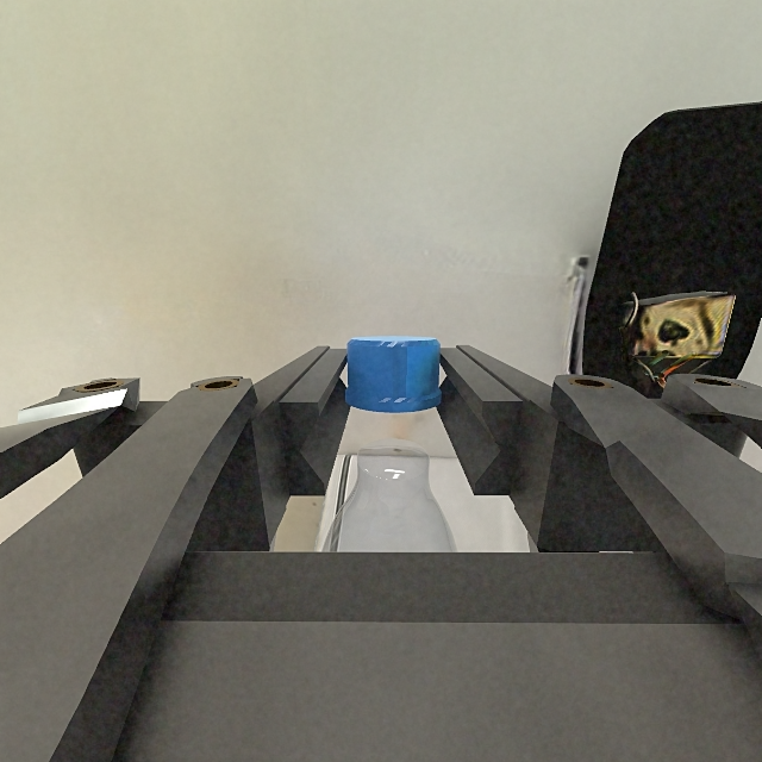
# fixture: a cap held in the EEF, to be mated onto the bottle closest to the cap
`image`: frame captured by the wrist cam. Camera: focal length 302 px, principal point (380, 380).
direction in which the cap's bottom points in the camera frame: [0.00, 0.98, 0.20]
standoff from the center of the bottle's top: 20.9 mm
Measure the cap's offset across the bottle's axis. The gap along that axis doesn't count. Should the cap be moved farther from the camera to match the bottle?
No
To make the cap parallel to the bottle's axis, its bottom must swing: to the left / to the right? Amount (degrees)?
1 deg left
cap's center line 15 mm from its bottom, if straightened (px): (393, 356)
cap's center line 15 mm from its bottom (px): (393, 355)
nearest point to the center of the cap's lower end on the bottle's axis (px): (394, 402)
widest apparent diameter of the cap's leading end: 95 px
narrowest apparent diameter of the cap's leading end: 25 px
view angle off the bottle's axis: 58 deg
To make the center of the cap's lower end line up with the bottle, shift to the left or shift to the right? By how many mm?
0.5 mm right
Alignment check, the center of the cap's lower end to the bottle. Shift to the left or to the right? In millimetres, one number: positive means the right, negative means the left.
0.5
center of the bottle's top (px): (393, 456)
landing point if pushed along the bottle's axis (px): (391, 451)
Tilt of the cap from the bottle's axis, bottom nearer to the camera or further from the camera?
nearer
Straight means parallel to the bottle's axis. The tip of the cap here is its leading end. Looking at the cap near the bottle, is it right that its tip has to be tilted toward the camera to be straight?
No
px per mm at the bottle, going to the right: 2.8
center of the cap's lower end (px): (392, 398)
